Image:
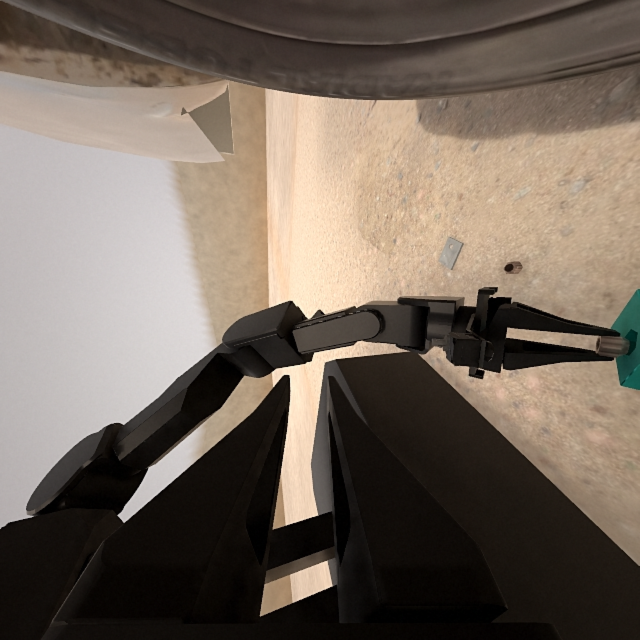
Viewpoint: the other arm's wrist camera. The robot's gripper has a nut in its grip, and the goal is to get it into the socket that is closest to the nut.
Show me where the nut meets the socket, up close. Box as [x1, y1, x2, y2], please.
[540, 290, 640, 390]
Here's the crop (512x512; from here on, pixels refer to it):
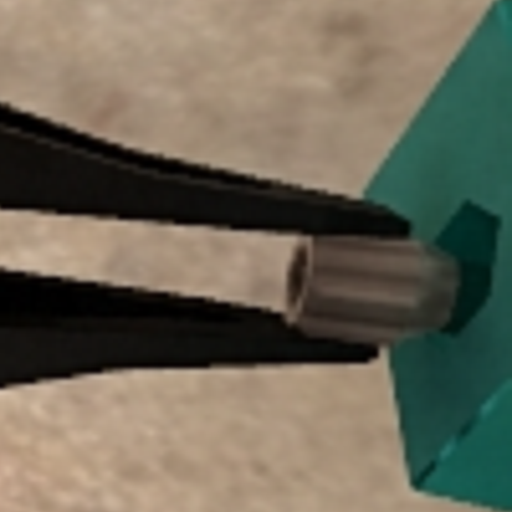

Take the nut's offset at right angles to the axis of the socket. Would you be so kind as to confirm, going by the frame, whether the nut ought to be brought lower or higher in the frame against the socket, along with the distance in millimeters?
Higher, 3 mm

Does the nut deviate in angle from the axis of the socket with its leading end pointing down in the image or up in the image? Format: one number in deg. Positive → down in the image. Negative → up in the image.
-4

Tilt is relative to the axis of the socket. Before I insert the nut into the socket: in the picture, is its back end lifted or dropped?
Dropped

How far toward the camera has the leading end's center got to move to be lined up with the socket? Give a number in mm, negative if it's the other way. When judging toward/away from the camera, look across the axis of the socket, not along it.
-1

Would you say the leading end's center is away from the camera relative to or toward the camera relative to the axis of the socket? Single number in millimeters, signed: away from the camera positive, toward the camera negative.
-1

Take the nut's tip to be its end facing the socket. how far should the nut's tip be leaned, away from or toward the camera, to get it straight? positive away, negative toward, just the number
+5°

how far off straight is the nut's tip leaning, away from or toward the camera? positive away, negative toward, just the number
-5°
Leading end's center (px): [444, 293]
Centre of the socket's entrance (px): [454, 275]
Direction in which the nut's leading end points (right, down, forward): [0.69, 0.12, -0.71]
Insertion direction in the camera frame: [0.75, 0.19, -0.64]

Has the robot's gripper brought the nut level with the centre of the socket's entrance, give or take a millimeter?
Yes
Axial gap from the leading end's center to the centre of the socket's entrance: 1 mm
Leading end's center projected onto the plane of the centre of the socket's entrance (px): [452, 294]
